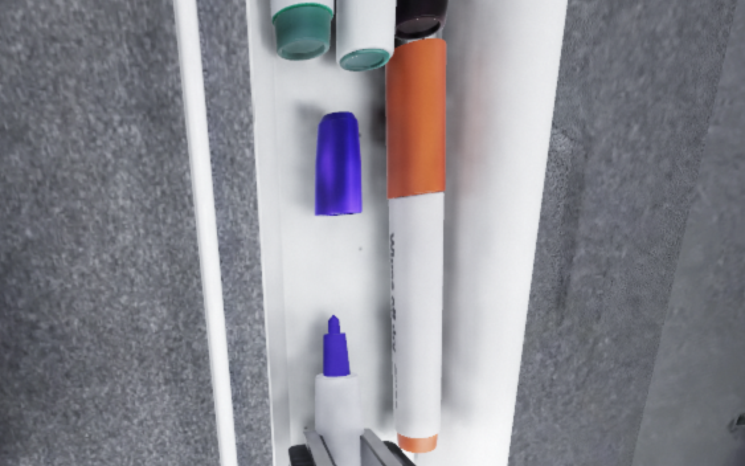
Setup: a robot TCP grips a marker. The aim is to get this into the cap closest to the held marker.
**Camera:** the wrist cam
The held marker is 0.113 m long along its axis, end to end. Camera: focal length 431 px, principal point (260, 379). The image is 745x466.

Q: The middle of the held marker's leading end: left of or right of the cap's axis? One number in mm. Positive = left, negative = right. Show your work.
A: Leading end at (333, 314), cap at (338, 214)
Gap along the axis ≈ 33.2 mm
Pushed straight in, it lands at (332, 215)
Its miss has a component of 5.6 px left
Scale that way ≈ 3.08 px/mm
Offset = 5.6 / 3.08 = 1.8 mm
Answer: 1.8
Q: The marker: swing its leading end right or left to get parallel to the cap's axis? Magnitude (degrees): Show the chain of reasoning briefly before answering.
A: Leading end at (333, 314)
50 mm back along its center line: (340, 447)
If it were straight, that would be at (334, 440)
The difference has a component of 6.0 px right
At about 2.63 px/mm, that's 6.0 / 2.63 = 2.3 mm
Its tail end leans asin(2.3 / 50) = 3° that way, so its leading end points left
Answer: right, 3 deg
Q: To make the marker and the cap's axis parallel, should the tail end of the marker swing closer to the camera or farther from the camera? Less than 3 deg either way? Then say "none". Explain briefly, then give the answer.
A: Leading end at (333, 314)
50 mm back along its center line: (340, 447)
If it were straight, that would be at (334, 440)
The difference has a component of 8.5 px closer to the camera
At about 1.17 px/mm, that's 8.5 / 1.17 = 7.3 mm
Its tail end leans asin(7.3 / 50) = 8° that way, so its leading end points farther from the camera
Answer: farther
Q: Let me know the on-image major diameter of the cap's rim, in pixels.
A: 37 px
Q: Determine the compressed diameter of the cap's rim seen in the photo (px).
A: 2 px
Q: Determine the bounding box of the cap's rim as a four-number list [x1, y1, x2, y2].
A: [319, 213, 356, 216]
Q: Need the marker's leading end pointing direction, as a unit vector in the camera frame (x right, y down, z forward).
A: [-0.08, -0.98, -0.16]
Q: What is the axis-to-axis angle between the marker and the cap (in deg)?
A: 9 deg
